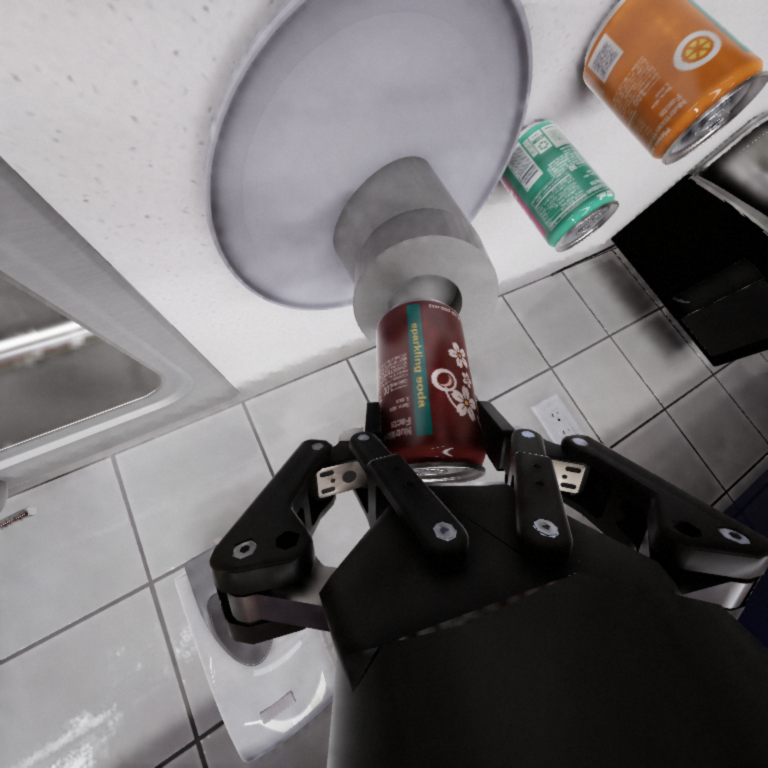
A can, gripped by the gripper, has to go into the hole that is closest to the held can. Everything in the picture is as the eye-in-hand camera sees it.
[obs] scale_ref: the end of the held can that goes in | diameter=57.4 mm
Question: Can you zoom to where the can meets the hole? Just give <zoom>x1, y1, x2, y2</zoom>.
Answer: <zoom>240, 110, 640, 510</zoom>
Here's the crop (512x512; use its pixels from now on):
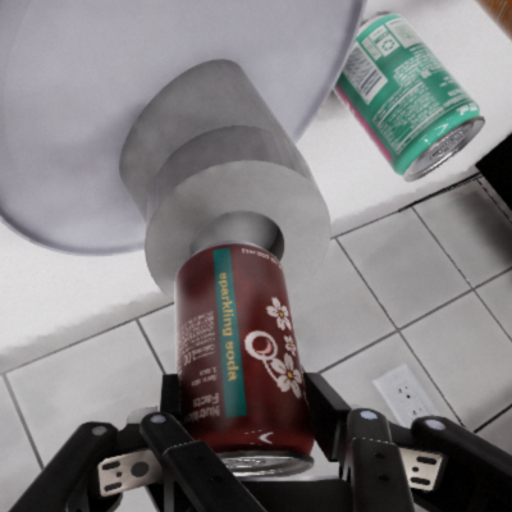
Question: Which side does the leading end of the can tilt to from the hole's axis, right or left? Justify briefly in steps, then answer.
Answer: Leading end at (227, 270)
50 mm back along its center line: (234, 352)
If it were straight, that would be at (237, 341)
The difference has a component of 4.5 px left
At about 2.16 px/mm, that's 4.5 / 2.16 = 2.1 mm
Its rear end leans asin(2.1 / 50) = 2° that way, so its leading end points right
So: right
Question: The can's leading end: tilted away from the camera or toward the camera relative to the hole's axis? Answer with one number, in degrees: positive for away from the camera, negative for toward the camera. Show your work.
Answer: If it were straight, the can would be seen about 40° from end-on
It's seen about 51° from end-on
Its rear end leans 51 - 40 = 11° away from the camera, so its leading end points toward the camera
So: -11
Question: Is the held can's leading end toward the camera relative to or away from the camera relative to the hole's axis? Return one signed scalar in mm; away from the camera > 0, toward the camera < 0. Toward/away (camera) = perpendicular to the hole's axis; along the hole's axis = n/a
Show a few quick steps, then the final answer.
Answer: Leading end at (227, 270), hole at (236, 253)
Gap along the axis ≈ 33.1 mm
Pushed straight in, it lands at (222, 233)
Its miss has a component of 22.3 px toward the camera
Scale that way ≈ 1.36 px/mm
Offset = 22.3 / 1.36 = 16.4 mm
So: -16.4
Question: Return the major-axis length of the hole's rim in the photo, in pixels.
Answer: 97 px
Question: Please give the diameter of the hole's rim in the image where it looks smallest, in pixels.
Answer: 76 px
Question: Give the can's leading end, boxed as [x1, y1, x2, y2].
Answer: [183, 238, 271, 295]
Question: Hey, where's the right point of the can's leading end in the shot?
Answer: (271, 263)
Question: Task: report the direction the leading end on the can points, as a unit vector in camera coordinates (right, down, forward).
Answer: [-0.02, -0.89, 0.46]
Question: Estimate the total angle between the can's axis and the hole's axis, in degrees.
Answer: 11 degrees
